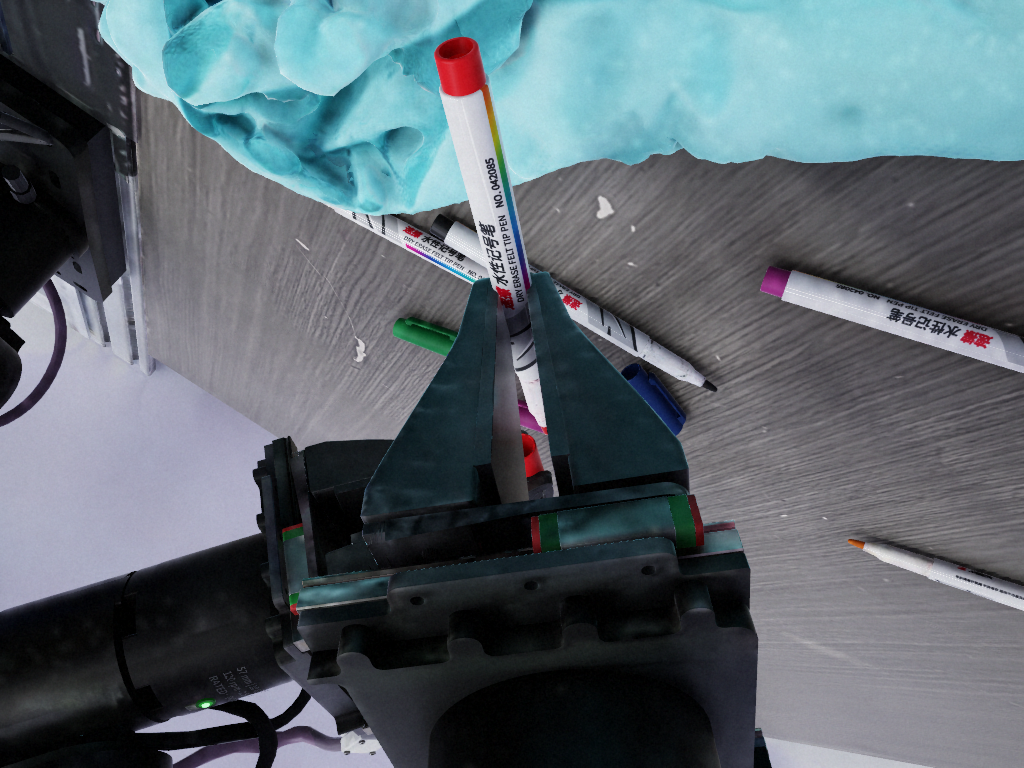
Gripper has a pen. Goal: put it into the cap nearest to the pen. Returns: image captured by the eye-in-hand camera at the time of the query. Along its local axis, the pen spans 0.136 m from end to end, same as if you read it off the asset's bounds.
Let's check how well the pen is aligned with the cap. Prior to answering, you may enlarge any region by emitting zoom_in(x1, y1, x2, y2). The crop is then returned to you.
zoom_in(460, 350, 610, 500)
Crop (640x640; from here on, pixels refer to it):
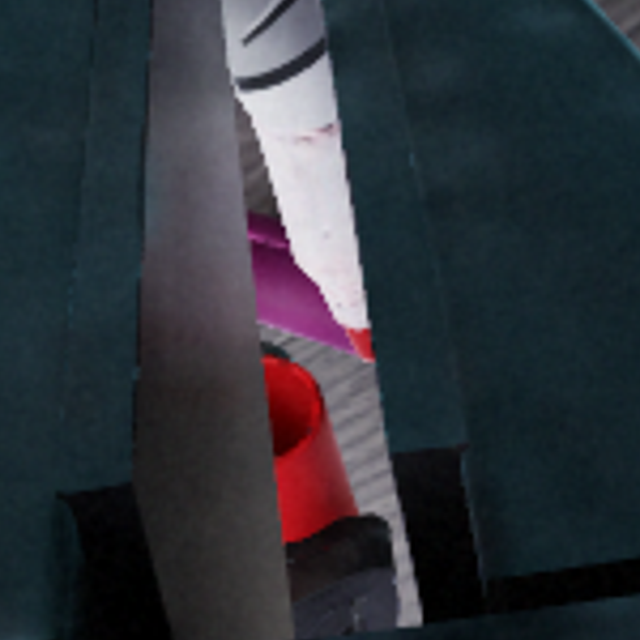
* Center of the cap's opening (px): (255, 410)
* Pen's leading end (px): (373, 356)
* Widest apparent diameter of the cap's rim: 117 px
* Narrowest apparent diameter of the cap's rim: 97 px
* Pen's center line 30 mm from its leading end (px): (318, 126)
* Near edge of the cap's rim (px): (267, 458)
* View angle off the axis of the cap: 34°
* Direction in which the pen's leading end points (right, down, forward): [0.16, 0.59, 0.79]
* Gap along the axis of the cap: 1 mm
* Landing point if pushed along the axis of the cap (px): (375, 365)

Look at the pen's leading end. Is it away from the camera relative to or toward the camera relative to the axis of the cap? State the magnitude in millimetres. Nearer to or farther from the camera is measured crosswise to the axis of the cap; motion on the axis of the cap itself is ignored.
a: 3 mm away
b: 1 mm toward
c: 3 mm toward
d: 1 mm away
d
